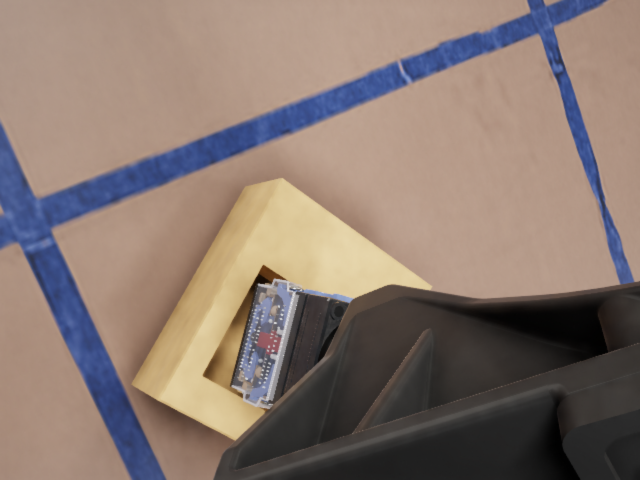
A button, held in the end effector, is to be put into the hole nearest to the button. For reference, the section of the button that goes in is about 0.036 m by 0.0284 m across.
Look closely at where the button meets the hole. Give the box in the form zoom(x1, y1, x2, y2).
zoom(130, 170, 440, 480)
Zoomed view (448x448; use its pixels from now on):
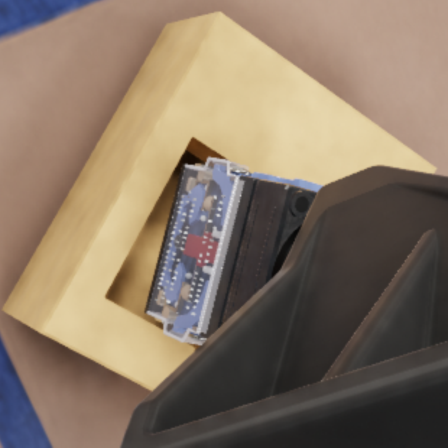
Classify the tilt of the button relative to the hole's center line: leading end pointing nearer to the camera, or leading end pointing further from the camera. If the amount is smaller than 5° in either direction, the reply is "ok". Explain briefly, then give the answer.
If it were straight, the button would be seen about 26° from end-on
It's seen about 33° from end-on
Its back end leans 33 - 26 = 7° further from the camera, so its leading end points nearer to the camera
So: Nearer
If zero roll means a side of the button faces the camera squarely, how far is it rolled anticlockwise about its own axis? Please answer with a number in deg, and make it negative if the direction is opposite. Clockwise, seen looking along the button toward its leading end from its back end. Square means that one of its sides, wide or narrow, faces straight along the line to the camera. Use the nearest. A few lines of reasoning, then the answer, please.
Across its leading end, its midline runs from (198, 328) to (238, 172)
Square to the camera, that would run from (195, 327) to (241, 173)
So it's rolled about 3° anticlockwise
So: 3
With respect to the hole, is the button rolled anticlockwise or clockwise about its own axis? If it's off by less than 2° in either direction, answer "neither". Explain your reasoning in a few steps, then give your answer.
Across its leading end, its midline runs from (198, 328) to (238, 172)
Matched to the hole, that would run from (180, 322) to (255, 180)
So it's rolled about 16° anticlockwise
So: Anticlockwise
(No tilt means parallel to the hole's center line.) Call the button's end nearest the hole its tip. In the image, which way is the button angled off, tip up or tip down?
Tip up
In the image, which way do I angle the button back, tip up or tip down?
Tip down
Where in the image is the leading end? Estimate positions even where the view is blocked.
(218, 250)
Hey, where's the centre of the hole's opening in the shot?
(206, 249)
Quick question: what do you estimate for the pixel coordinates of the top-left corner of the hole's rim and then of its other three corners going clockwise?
(192, 136), (299, 206), (220, 361), (104, 297)
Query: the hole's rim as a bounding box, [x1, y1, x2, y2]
[104, 136, 299, 361]
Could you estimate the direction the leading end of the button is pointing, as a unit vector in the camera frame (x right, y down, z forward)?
[-0.56, -0.04, 0.82]
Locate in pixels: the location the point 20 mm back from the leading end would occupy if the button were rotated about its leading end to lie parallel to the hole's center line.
(262, 259)
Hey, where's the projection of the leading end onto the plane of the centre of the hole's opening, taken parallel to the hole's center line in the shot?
(207, 247)
